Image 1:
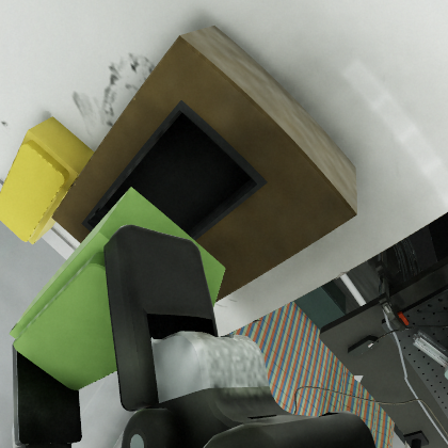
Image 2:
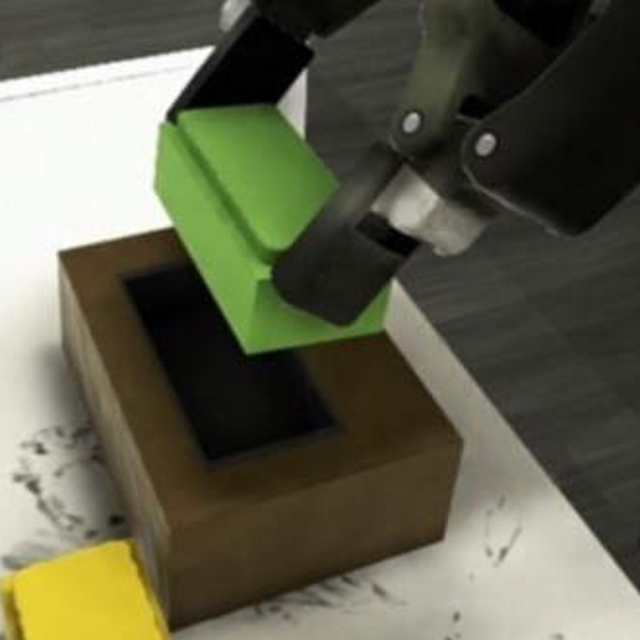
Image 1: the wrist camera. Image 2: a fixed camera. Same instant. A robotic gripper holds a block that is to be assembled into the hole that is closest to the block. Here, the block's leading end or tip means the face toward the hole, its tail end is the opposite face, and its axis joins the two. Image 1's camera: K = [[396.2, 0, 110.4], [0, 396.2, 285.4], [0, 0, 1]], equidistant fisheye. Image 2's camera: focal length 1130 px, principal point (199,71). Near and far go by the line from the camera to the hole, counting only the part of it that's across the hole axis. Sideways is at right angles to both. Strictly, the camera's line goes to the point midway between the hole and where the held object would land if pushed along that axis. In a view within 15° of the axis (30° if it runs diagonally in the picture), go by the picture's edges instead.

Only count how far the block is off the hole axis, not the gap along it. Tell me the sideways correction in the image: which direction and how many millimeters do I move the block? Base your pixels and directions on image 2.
Left, 8 mm

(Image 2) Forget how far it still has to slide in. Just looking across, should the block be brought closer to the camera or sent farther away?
farther away

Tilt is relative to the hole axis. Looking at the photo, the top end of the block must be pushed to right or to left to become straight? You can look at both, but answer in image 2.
left

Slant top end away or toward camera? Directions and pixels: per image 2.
toward
